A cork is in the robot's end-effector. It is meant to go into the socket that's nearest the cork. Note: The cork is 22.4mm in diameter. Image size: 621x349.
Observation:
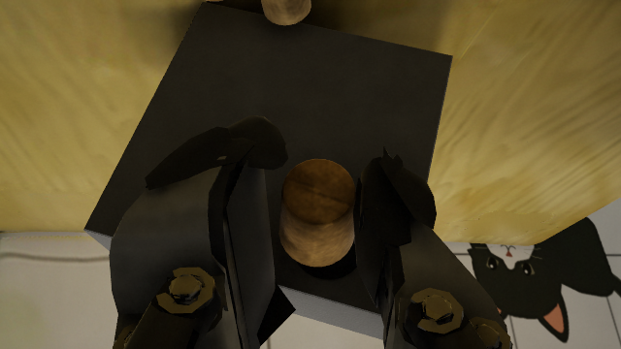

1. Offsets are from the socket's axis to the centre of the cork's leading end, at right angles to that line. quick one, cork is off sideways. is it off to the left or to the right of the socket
to the left

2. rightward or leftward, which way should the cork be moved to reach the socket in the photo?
rightward

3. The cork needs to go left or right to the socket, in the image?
Right

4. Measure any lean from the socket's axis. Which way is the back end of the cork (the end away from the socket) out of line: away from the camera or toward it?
Toward it
